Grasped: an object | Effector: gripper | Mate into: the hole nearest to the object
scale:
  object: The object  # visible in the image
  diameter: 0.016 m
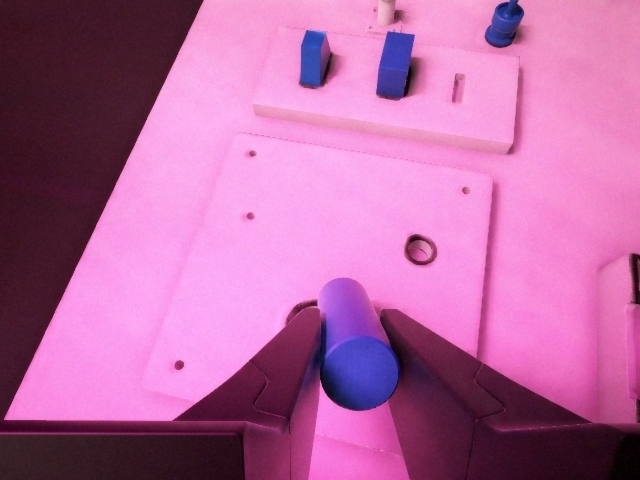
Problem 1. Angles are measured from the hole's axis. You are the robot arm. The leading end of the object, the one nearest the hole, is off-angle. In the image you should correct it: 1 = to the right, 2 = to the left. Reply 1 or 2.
1
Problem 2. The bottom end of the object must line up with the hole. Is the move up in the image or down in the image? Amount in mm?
4.4 mm down
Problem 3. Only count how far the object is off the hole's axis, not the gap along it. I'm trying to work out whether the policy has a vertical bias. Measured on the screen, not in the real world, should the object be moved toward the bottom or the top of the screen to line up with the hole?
Bottom
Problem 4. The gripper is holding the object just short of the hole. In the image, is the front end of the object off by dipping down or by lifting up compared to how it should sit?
up
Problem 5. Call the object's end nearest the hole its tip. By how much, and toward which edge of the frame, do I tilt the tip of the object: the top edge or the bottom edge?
31.0° toward the bottom edge
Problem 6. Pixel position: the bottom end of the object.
(343, 302)
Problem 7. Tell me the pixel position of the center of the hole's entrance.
(314, 329)
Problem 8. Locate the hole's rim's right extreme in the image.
(338, 328)
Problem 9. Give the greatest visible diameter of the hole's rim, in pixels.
48
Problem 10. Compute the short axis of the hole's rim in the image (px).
47
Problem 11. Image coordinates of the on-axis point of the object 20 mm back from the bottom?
(348, 323)
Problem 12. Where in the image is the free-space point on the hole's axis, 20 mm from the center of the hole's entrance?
(310, 316)
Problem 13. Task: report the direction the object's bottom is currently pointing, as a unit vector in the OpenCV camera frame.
[-0.02, -0.15, 0.99]
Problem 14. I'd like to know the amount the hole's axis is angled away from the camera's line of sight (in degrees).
11.4
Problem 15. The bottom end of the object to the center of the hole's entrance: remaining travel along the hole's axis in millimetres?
Can't tell exactly when looking along the axis: probably 11 to 28 mm. A look from the side would settle it.
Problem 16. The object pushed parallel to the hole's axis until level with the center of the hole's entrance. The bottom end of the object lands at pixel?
(343, 316)
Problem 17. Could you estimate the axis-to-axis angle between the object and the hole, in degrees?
31.3
